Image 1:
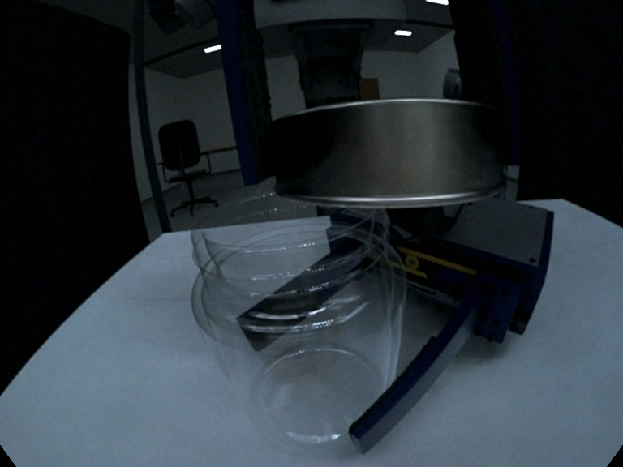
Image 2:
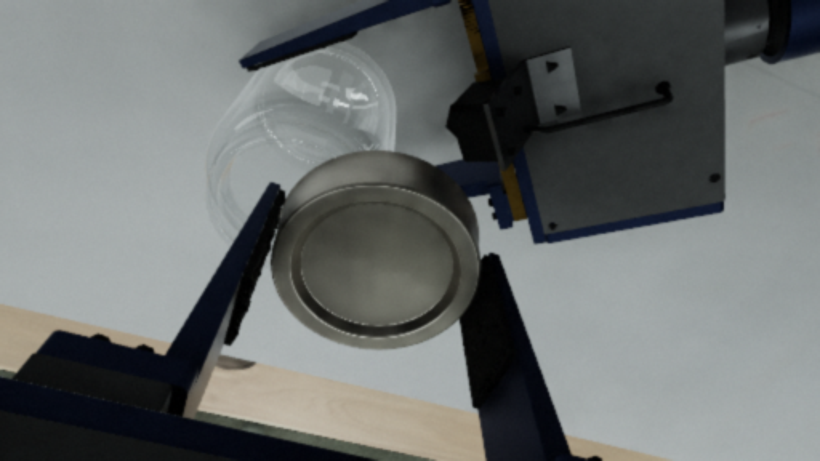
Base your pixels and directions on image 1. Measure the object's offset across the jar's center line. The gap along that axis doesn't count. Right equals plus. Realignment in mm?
-33.4 mm
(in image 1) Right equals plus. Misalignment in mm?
33.4 mm
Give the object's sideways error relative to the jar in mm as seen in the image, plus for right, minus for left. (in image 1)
+33.4 mm
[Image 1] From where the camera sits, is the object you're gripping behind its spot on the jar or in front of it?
Behind
